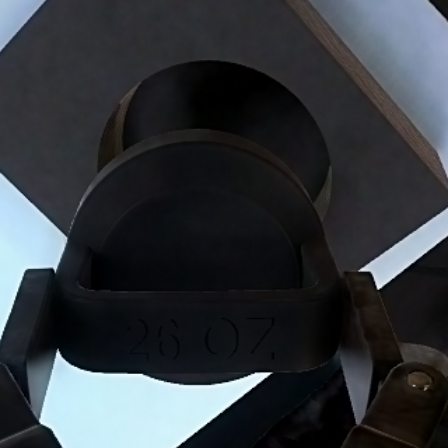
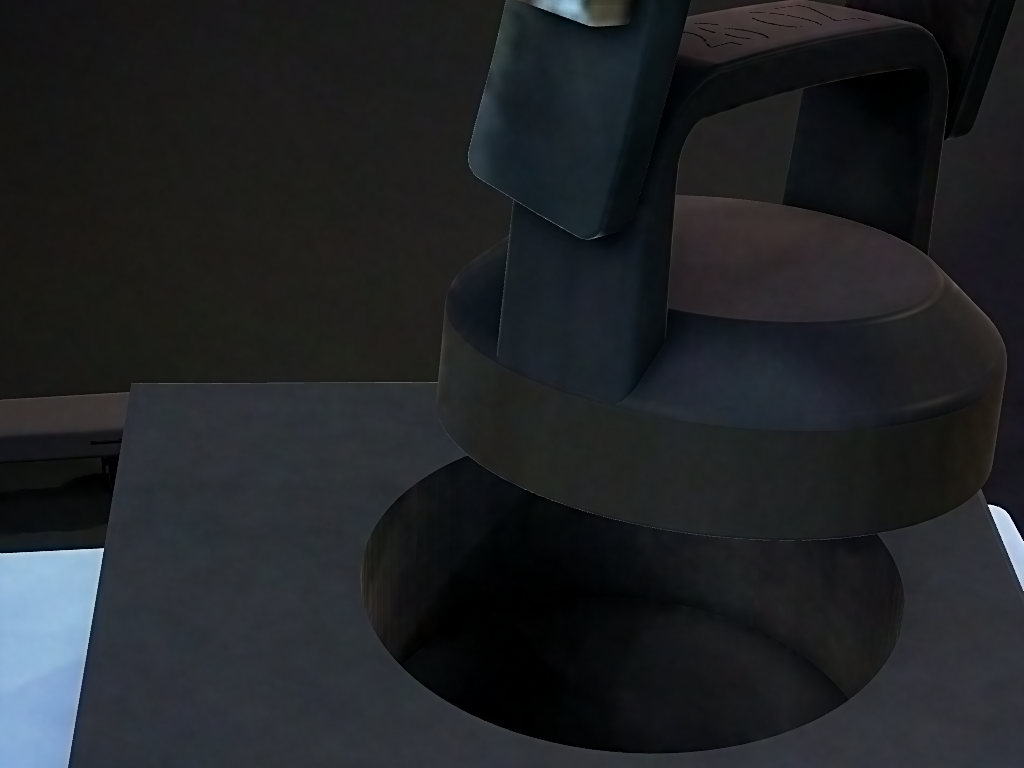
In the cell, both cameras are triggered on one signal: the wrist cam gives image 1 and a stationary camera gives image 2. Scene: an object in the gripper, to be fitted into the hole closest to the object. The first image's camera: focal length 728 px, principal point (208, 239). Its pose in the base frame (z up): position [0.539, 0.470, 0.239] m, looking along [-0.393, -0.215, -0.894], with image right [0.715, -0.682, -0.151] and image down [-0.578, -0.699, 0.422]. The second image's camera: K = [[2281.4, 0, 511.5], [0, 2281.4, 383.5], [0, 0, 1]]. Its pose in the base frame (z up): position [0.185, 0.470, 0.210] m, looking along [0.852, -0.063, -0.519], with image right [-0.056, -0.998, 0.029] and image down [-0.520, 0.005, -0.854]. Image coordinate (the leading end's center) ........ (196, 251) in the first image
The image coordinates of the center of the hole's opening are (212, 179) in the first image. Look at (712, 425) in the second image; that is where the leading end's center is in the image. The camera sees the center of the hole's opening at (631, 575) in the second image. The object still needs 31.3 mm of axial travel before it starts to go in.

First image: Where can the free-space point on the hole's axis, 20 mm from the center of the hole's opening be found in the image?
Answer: (202, 202)
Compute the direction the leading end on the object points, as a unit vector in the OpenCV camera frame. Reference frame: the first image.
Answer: [-0.02, -0.35, 0.94]
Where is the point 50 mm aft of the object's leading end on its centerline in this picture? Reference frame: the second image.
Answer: (753, 67)
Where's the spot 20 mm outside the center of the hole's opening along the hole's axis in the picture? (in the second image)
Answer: (639, 462)
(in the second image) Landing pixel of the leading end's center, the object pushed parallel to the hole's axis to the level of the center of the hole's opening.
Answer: (695, 608)
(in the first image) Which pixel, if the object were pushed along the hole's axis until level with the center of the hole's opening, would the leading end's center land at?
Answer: (211, 211)
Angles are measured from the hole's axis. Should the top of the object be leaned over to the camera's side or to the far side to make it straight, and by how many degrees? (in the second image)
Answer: To the camera's side, 11 degrees.
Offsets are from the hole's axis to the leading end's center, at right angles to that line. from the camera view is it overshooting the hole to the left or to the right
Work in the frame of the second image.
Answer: to the right
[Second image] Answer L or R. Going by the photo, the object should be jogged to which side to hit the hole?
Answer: L
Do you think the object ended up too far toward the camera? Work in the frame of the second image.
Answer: Yes
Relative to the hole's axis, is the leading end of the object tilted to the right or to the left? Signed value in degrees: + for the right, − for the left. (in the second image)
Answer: -2
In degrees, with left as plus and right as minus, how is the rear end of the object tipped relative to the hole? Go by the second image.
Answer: -2°
